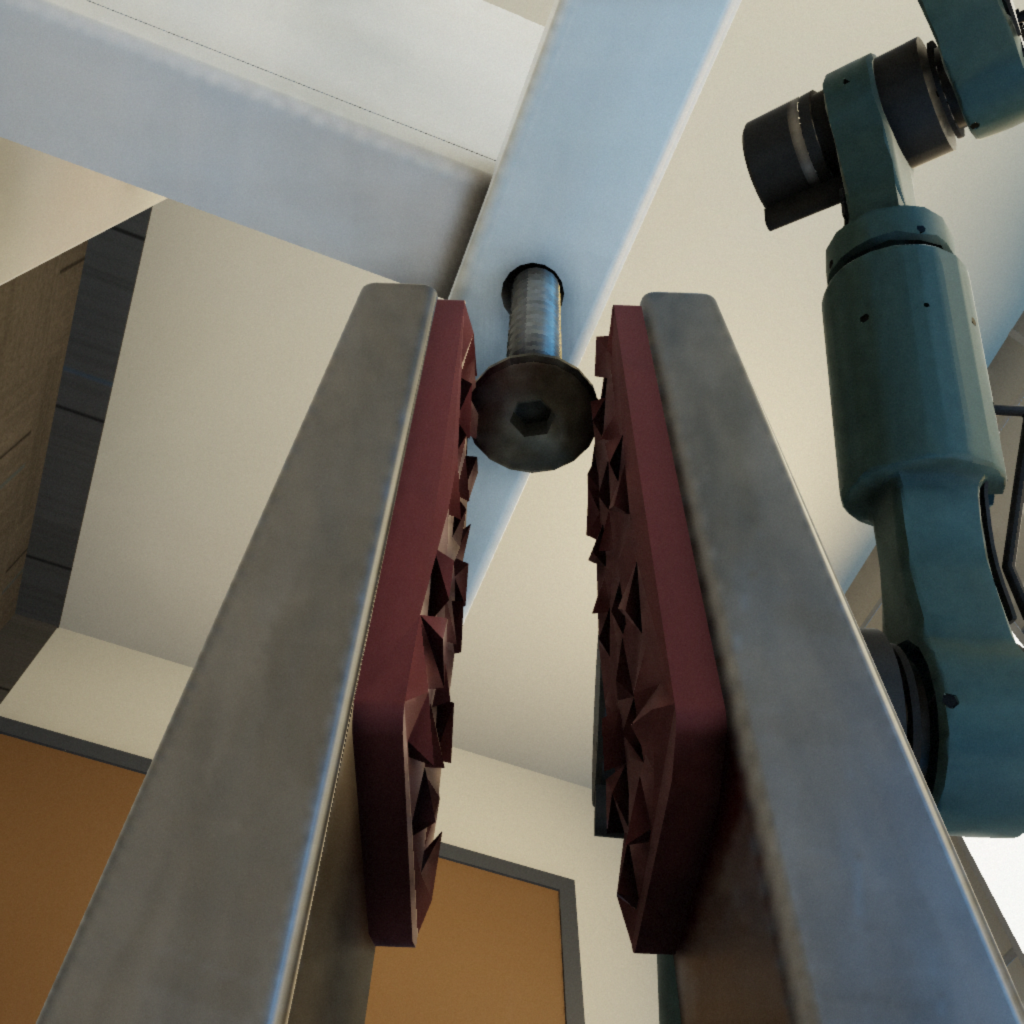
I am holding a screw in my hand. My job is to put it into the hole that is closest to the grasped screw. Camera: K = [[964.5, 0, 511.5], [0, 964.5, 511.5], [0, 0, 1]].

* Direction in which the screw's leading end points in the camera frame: [0.03, -0.58, 0.82]
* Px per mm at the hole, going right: 9.8
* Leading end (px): (535, 288)

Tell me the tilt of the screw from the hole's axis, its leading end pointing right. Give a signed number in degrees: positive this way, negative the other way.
1
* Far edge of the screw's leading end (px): (536, 311)
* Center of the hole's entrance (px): (532, 294)
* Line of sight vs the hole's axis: 16°

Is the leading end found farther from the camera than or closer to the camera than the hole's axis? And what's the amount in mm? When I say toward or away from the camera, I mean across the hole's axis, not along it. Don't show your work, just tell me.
Closer, 1.5 mm

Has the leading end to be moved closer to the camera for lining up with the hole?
No

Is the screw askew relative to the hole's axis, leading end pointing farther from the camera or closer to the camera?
Closer

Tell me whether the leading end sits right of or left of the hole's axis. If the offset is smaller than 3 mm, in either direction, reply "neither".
neither
